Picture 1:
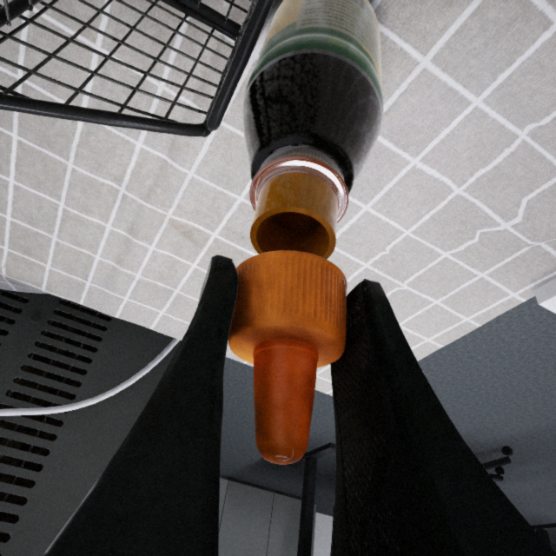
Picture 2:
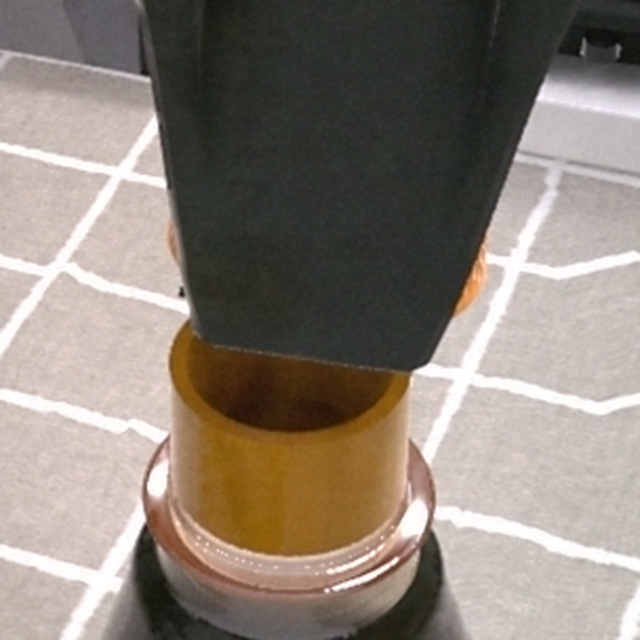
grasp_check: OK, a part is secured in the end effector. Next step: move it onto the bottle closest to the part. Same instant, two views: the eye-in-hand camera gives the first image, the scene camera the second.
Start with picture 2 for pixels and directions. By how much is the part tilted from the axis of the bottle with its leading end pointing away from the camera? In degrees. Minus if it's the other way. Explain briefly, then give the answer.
Leading end at x=325, y=250
10 mm back along its center line: x=338, y=164
If it were straight, that would be at x=327, y=169
The difference has a component of 5.7 px further from the camera
At about 6.14 px/mm, that's 5.7 / 6.14 = 0.9 mm
Its back end leans asin(0.9 / 10) = 5° that way, so its leading end points nearer to the camera
Final answer: -5

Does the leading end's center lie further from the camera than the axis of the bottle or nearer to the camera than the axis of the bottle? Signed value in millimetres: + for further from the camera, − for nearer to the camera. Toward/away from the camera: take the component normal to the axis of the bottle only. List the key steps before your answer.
Picture 2: leading end at x=325, y=250, bottle at x=290, y=360
Picture 1: leading end at x=289, y=283, bottle at x=292, y=240
Let g be the gap along the axis, d the offset away from picture 2's camera, and s the offset to the right in picture 2
s ≈ 3.3 mm
In picture 2 it looks 11.0 mm out along the axis: 0.75 g + 0.66 d - 0.01 s = 11.0
In picture 1 it looks 0.9 mm across the axis (right is positive): 0.99 d - 0.13 s = 0.9
Solving: g = 13.5 mm, d = 1.3 mm
Final answer: 1.3

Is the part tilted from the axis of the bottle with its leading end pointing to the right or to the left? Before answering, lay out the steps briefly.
Leading end at x=325, y=250
10 mm back along its center line: x=338, y=164
If it were straight, that would be at x=327, y=169
The difference has a component of 11.0 px to the right
At about 10.36 px/mm, that's 11.0 / 10.36 = 1.1 mm
Its back end leans asin(1.1 / 10) = 6° that way, so its leading end points to the left
Final answer: Left

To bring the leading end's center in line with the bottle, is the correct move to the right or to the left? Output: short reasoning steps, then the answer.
Leading end at x=325, y=250, bottle at x=290, y=360
Gap along the axis ≈ 13.6 mm
Pushed straight on, it lands at x=322, y=353
Its miss has a component of 31.6 px to the right
Scale that way ≈ 9.72 px/mm
Offset = 31.6 / 9.72 = 3.3 mm
Final answer: Left

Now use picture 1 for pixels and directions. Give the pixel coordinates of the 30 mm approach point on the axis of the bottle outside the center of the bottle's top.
x=279, y=326

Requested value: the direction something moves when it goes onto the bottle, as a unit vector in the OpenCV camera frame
[0.13, -0.76, 0.64]

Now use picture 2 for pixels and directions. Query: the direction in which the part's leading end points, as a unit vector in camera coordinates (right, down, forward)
[-0.10, 0.84, 0.53]

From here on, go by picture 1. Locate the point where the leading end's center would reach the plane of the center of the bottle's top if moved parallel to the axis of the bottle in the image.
x=294, y=248

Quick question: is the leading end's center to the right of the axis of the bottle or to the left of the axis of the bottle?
Right

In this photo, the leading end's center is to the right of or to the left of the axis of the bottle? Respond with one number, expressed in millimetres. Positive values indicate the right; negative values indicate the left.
0.9
